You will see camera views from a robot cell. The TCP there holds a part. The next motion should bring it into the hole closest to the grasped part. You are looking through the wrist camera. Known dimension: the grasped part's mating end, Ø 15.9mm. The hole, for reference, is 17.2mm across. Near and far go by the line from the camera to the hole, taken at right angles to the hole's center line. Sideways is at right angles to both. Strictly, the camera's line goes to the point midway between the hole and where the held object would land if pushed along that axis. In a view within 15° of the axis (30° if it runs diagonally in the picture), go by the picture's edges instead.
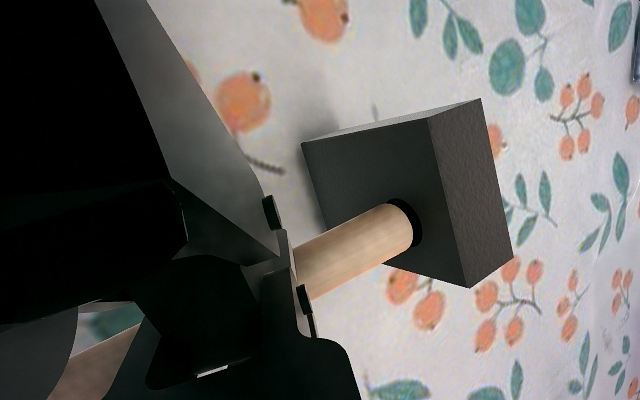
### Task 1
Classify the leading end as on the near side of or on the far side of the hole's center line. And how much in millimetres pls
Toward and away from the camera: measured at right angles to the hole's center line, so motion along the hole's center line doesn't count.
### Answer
3.2 mm to the near side
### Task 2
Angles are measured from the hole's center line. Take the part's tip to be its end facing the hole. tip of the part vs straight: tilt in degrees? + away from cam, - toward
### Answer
-4°
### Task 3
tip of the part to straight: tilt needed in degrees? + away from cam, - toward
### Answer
+4°
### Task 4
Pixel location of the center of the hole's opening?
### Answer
(402, 223)
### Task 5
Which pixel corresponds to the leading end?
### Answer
(402, 222)
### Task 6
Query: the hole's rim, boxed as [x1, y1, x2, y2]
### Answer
[384, 198, 422, 247]
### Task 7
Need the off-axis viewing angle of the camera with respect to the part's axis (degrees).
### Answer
58
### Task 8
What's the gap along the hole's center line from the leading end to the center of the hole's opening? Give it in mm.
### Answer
2.3 mm
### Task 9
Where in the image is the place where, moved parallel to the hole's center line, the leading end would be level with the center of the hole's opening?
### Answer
(407, 219)
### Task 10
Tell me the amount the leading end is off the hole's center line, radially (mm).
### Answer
3.2
